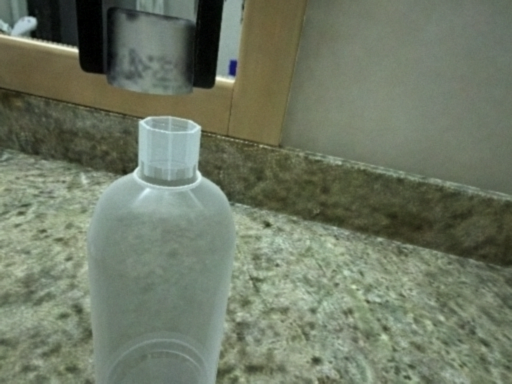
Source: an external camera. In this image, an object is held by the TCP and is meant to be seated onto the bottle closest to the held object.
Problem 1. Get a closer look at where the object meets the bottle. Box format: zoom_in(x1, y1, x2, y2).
zoom_in(40, 0, 240, 200)
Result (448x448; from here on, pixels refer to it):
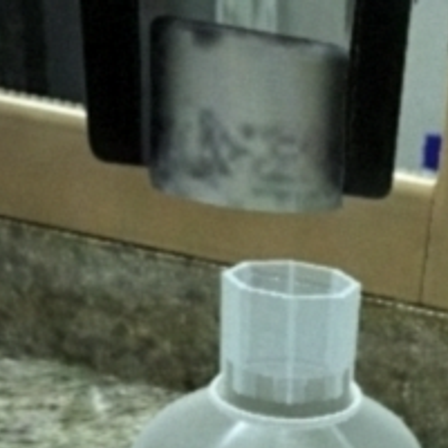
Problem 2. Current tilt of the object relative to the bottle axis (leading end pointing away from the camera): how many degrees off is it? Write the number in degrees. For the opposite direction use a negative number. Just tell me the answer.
-1
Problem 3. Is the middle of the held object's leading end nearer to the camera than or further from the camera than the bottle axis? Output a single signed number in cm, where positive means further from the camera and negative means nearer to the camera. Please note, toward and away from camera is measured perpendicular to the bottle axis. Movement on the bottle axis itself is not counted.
-0.72
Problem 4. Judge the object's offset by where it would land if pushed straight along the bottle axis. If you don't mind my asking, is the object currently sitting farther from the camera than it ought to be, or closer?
closer
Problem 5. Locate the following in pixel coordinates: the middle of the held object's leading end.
(250, 191)
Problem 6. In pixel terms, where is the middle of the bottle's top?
(293, 277)
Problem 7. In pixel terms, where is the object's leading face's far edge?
(252, 177)
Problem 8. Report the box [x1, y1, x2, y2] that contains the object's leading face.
[148, 173, 344, 212]
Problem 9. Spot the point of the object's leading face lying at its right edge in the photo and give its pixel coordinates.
(344, 203)
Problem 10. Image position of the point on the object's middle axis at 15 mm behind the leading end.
(253, 85)
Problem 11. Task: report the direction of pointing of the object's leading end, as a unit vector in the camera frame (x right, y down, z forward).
[-0.16, 0.90, 0.41]
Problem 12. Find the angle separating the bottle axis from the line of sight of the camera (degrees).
74
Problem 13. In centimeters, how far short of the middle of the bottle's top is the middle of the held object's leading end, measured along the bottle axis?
1.50 cm
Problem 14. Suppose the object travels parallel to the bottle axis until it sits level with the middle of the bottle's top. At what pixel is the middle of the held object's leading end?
(247, 286)
